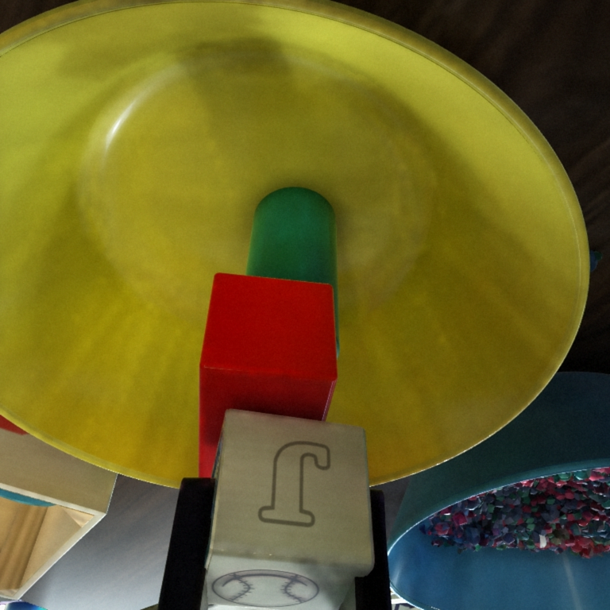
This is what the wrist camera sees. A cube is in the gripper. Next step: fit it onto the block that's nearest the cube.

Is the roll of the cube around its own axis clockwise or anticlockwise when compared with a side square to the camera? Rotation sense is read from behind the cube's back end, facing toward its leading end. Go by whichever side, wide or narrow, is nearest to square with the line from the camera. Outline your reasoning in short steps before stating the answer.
Across its leading end, its midline runs from (218, 441) to (346, 457)
Square to the camera, that would run from (218, 447) to (349, 451)
So it's rolled about 10° clockwise
Answer: Clockwise
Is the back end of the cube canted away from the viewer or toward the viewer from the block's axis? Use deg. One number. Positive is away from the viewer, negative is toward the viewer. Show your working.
Leading end at (283, 449)
30 mm back along its center line: (277, 586)
If it were straight, that would be at (277, 585)
The difference has a component of 1.0 px away from the viewer
At about 1.89 px/mm, that's 1.0 / 1.89 = 0.5 mm
Its back end leans asin(0.5 / 30) = 1° that way, so its leading end points toward the viewer
Answer: 1
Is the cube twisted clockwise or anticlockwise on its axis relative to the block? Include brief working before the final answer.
Across its leading end, its midline runs from (218, 441) to (346, 457)
Matched to the block, that would run from (218, 444) to (348, 454)
So it's rolled about 5° clockwise
Answer: Clockwise
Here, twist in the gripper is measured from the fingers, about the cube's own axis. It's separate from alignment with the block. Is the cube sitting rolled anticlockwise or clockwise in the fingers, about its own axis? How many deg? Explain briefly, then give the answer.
Across its leading end, its midline runs from (218, 441) to (346, 457)
Square in the fingers, that would run from (218, 445) to (348, 453)
So it's rolled about 7° clockwise
Answer: 7 degrees clockwise
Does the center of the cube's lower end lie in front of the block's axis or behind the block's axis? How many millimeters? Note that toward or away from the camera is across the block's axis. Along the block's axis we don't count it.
5.8 mm in front
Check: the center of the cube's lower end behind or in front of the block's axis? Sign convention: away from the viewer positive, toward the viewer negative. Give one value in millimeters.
-5.8
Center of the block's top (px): (258, 448)
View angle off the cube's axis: 60 degrees
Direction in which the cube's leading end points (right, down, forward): [0.01, -0.71, 0.70]
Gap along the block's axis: 3.3 mm
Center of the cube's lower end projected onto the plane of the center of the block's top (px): (284, 437)
